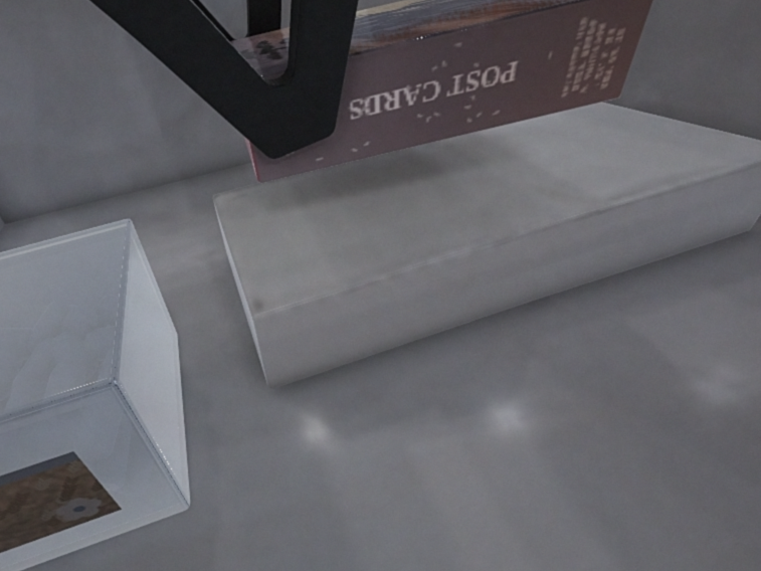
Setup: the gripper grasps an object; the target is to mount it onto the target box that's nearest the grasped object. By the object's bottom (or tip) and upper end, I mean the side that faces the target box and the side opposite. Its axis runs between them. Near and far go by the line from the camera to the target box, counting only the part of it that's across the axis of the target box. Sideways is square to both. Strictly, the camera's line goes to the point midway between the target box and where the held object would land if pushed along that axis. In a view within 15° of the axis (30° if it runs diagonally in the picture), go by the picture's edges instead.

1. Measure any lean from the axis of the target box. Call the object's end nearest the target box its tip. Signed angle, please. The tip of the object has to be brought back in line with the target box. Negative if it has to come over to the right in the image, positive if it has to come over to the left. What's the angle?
1.6°
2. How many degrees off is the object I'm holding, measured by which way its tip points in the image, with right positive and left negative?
1.6°
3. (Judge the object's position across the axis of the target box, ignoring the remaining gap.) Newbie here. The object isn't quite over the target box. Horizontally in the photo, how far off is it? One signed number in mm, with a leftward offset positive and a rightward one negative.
+23 mm
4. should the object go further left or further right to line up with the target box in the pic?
further right
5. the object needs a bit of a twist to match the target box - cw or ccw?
ccw
